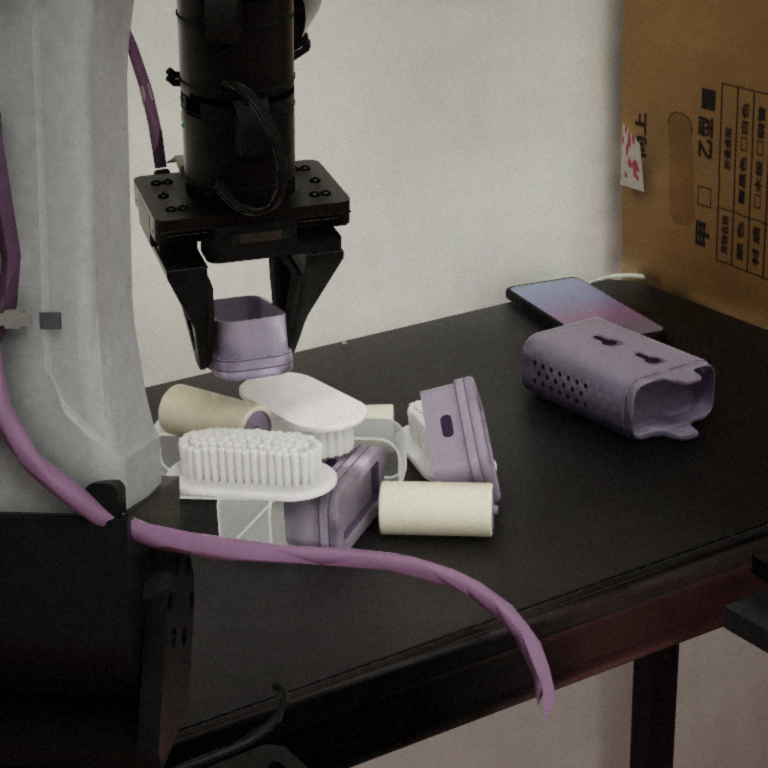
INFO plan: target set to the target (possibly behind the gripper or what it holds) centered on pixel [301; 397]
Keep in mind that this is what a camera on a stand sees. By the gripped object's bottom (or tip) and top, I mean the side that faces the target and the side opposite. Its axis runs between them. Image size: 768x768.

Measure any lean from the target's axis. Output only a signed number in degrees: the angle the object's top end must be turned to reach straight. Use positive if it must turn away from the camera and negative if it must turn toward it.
-8
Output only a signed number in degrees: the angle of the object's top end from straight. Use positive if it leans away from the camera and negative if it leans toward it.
8
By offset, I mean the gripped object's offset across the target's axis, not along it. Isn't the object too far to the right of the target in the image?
No
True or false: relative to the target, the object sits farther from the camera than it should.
False
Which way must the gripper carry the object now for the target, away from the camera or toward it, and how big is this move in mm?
Away from the camera, 12.6 mm.
